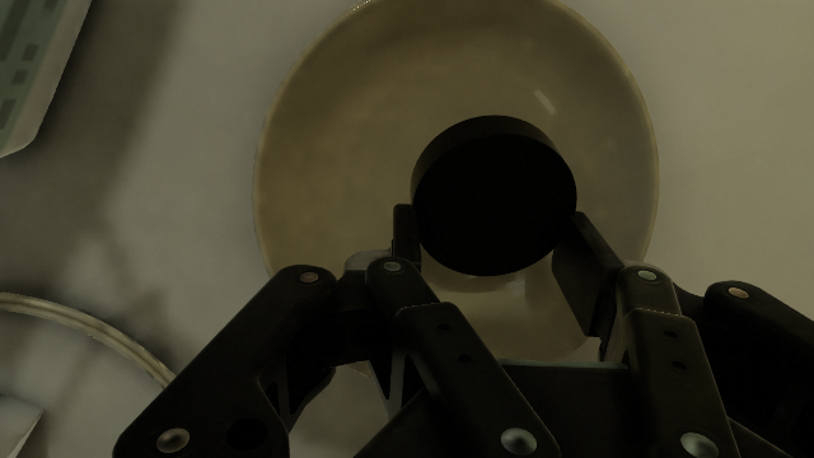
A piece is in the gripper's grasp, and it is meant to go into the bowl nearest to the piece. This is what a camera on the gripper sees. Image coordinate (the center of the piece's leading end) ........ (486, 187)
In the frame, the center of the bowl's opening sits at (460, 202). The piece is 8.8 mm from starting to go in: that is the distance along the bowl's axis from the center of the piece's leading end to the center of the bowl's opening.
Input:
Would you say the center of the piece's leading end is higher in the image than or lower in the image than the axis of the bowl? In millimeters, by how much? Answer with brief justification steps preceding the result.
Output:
Leading end at (486, 187), bowl at (460, 202)
Gap along the axis ≈ 8.8 mm
Pushed straight in, it lands at (481, 184)
Its miss has a component of 17.8 px up in the image
Scale that way ≈ 2.95 px/mm
Offset = 17.8 / 2.95 = 6.0 mm
Final answer: higher, 6.0 mm
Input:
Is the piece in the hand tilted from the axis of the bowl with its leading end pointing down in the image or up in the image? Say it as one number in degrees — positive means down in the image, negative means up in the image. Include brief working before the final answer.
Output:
Leading end at (486, 187)
10 mm back along its center line: (491, 203)
If it were straight, that would be at (493, 192)
The difference has a component of 11.1 px down in the image
At about 3.27 px/mm, that's 11.1 / 3.27 = 3.4 mm
Its tail end leans asin(3.4 / 10) = 20° that way, so its leading end points up in the image
Final answer: -20
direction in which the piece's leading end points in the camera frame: [-0.04, -0.54, 0.84]
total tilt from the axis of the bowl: 20°
